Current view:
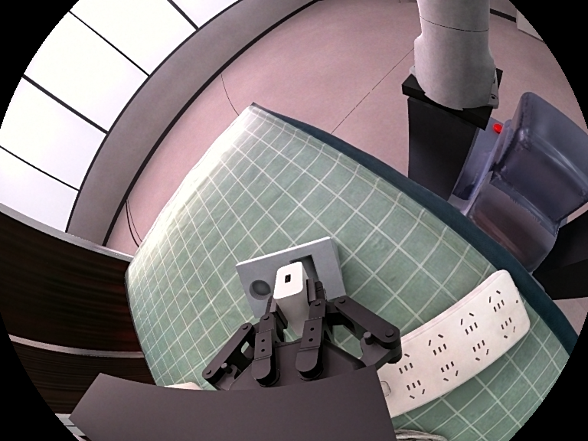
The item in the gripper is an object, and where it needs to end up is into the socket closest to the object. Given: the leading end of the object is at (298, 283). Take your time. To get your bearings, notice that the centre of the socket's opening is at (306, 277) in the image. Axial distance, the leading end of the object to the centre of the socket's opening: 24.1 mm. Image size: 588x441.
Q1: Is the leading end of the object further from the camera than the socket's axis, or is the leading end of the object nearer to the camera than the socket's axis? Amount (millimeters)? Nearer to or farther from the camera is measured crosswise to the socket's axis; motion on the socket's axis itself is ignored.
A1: nearer, 1.2 mm
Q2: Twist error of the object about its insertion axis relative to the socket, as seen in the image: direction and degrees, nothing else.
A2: counterclockwise 4°
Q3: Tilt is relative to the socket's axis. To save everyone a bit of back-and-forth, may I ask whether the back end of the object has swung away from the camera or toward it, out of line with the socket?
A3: Away
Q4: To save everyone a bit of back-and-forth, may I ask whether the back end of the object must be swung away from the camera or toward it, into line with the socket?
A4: Toward
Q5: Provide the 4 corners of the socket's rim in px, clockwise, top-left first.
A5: (289, 260), (311, 254), (323, 293), (301, 299)
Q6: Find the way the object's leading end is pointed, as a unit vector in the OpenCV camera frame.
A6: [0.01, -0.31, 0.95]
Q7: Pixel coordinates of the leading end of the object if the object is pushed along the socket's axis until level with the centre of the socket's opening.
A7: (298, 276)
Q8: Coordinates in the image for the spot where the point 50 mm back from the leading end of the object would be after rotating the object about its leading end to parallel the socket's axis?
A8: (297, 302)
